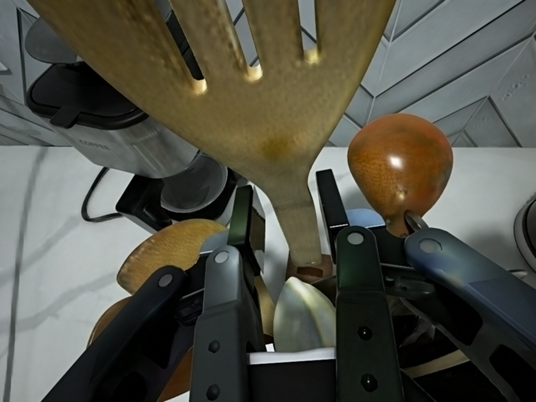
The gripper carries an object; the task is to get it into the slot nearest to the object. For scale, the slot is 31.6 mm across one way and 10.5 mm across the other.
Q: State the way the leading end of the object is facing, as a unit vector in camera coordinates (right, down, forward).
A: [0.20, 0.40, 0.90]

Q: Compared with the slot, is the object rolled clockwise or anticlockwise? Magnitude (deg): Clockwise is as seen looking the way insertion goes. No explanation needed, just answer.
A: Anticlockwise, 14 deg

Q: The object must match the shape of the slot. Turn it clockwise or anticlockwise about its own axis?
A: Clockwise

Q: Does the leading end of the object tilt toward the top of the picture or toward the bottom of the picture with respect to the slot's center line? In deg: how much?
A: Up, 5 deg

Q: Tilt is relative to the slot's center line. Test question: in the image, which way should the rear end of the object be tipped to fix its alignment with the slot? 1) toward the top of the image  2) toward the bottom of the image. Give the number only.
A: 1

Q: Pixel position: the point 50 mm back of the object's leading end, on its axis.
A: (305, 253)

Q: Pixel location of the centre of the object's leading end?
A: (308, 263)

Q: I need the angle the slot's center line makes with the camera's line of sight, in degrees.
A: 14 deg

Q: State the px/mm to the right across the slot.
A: 0.8

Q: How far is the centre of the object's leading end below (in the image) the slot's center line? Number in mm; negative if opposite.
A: 5.3

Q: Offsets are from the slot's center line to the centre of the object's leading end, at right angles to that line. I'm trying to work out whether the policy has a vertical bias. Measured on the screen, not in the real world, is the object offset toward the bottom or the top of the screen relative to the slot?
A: Bottom

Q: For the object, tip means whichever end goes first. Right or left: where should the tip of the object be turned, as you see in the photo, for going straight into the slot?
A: left

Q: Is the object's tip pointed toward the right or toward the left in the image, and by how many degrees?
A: Toward the right, 5°

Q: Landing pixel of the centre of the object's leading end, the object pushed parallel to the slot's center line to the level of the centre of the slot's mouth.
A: (308, 275)

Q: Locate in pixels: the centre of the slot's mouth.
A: (309, 271)
